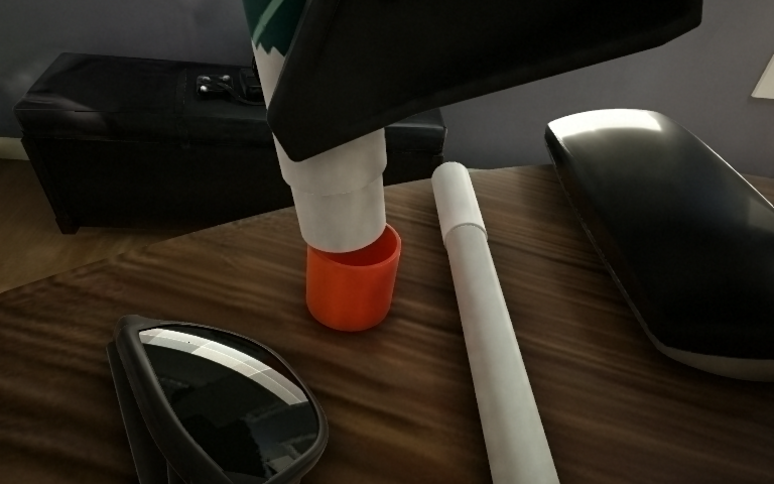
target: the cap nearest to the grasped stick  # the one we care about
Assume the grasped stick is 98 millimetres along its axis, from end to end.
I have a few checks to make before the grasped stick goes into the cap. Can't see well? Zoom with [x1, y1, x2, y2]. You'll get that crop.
[220, 130, 440, 350]
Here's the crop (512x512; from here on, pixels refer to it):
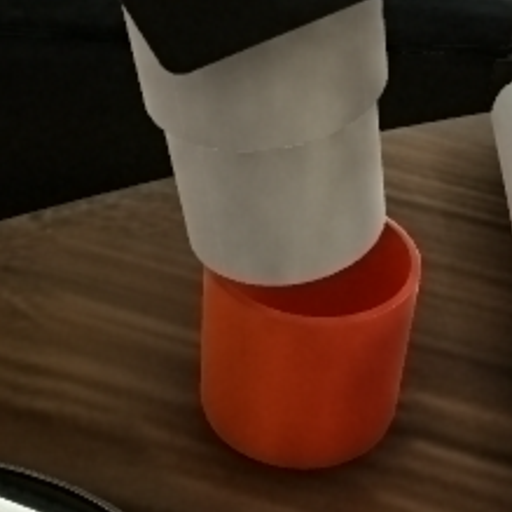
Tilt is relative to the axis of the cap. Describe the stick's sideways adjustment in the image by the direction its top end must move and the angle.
Right, 10.7°
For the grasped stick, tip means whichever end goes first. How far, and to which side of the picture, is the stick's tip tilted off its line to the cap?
10.7° to the right
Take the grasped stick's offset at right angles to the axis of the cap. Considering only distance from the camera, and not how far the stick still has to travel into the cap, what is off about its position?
It is too close to the camera
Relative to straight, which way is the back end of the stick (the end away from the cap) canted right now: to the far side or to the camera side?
Camera side
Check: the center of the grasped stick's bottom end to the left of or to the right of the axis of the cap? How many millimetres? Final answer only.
Left, 4 mm
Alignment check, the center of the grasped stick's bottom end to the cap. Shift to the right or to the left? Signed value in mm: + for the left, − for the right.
-4
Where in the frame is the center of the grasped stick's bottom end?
[287, 219]
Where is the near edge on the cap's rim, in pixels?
[308, 317]
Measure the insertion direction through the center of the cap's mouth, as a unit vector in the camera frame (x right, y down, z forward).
[-0.12, 0.79, 0.60]
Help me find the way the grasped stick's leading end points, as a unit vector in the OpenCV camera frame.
[0.06, 0.76, 0.65]
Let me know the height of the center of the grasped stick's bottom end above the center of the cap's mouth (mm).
5 mm
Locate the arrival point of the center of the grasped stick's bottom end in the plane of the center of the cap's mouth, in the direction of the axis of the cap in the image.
[284, 254]
